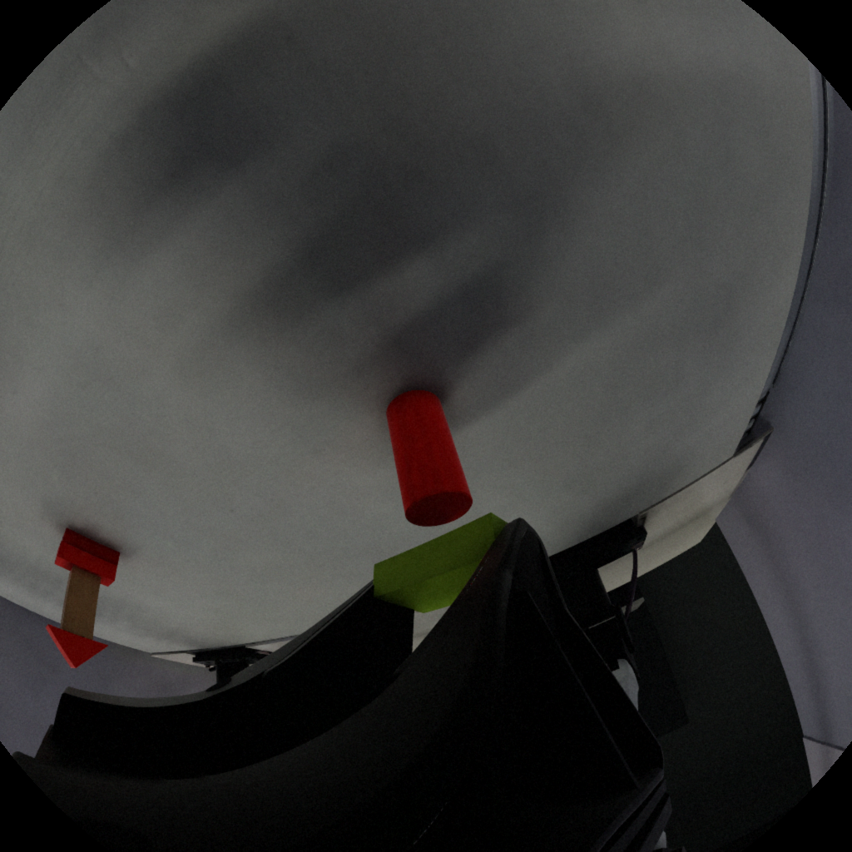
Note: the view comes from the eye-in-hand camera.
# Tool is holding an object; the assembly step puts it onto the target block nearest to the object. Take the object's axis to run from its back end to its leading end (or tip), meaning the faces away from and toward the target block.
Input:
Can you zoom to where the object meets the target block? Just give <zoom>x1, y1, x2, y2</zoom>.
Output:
<zoom>380, 430, 600, 650</zoom>
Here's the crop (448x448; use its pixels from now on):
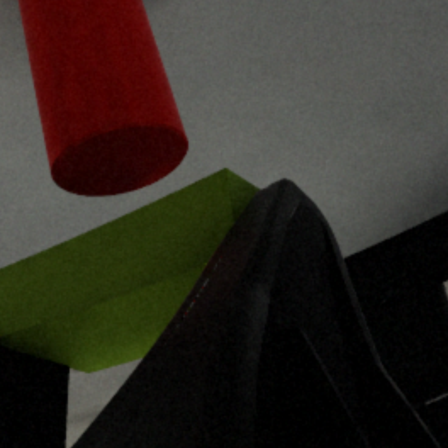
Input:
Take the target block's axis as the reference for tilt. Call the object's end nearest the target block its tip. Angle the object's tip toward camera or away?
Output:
toward
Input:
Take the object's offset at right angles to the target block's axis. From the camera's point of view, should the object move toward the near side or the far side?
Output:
Toward the near side.
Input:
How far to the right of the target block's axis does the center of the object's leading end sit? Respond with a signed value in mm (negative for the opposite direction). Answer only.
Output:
0.1
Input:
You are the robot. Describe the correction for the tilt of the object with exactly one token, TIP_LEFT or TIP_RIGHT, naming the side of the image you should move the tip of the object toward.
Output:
TIP_LEFT
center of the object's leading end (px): (144, 252)
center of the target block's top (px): (120, 163)
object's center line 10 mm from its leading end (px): (148, 308)
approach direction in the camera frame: [-0.20, -0.72, 0.66]
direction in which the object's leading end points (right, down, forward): [-0.02, -0.70, 0.72]
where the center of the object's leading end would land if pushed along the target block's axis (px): (123, 168)
